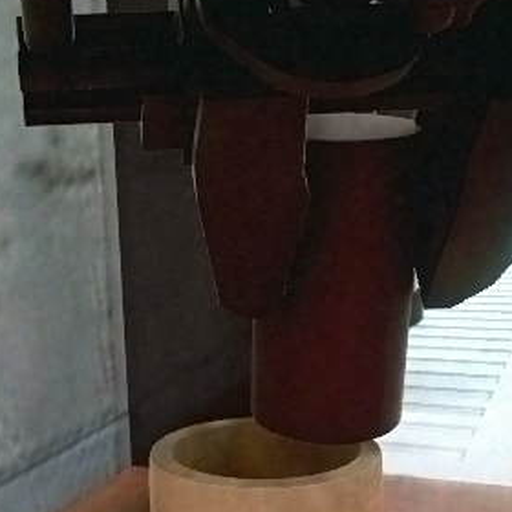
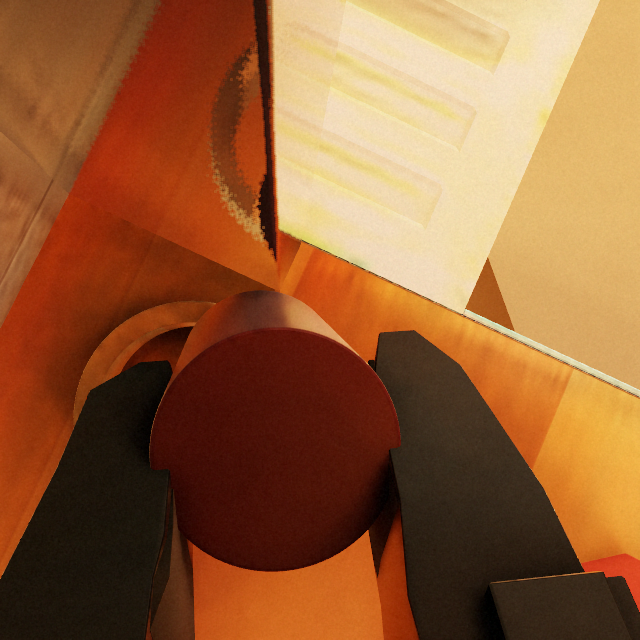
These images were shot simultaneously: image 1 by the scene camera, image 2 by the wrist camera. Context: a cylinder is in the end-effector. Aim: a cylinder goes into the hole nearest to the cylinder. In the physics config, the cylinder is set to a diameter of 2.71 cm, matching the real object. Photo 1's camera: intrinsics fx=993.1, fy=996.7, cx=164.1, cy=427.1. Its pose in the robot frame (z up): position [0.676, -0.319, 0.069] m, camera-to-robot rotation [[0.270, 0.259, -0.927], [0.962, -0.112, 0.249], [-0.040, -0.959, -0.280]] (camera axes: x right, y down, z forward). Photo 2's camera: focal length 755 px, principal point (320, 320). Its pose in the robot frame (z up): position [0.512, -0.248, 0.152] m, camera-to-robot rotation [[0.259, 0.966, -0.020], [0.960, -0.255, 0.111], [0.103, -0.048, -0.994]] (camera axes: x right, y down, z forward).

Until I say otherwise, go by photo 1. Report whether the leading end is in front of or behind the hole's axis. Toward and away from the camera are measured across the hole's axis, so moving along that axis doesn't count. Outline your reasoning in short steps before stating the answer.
Leading end at (325, 412), hole at (264, 447)
Gap along the axis ≈ 3.5 mm
Pushed straight in, it lands at (325, 431)
Its miss has a component of 16.2 px away from the viewer
Scale that way ≈ 1.64 px/mm
Offset = 16.2 / 1.64 = 9.9 mm
Answer: behind
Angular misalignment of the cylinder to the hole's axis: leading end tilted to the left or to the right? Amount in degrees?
left, 2°
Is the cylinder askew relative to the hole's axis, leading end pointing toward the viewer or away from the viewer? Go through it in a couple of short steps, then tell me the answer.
If it were straight, the cylinder would be seen about 74° from end-on
It's seen about 65° from end-on
Its tail end leans 74 - 65 = 9° toward the viewer, so its leading end points away from the viewer
Answer: away
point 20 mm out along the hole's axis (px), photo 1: (263, 335)
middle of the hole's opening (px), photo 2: (190, 415)
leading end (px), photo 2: (260, 368)
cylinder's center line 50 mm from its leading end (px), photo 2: (277, 450)
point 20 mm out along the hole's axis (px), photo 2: (181, 425)
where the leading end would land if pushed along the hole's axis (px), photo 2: (260, 367)
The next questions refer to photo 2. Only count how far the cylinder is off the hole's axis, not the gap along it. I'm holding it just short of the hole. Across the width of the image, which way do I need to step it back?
To the left.
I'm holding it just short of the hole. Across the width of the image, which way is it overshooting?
To the right.
